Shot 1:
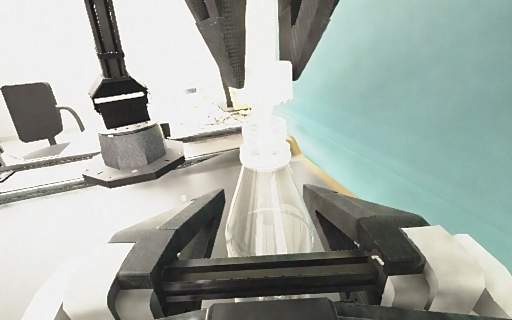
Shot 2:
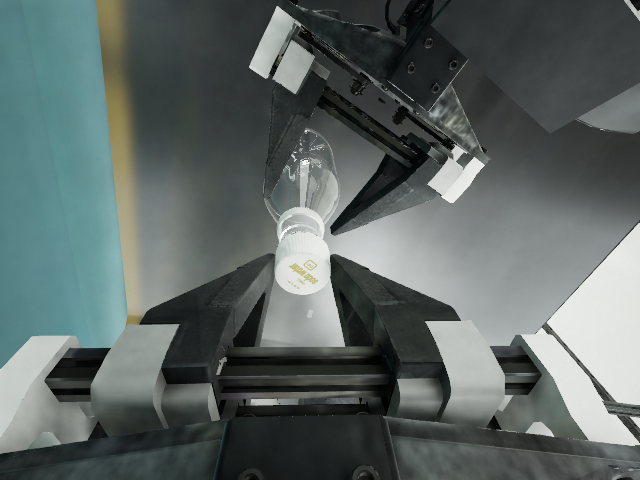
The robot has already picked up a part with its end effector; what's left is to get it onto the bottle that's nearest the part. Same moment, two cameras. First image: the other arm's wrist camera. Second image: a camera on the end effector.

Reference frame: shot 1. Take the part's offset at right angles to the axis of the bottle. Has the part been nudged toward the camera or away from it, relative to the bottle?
Toward it
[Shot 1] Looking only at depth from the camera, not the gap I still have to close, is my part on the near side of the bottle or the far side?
It's on the near side.
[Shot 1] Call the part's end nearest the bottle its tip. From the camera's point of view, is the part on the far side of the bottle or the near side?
The near side
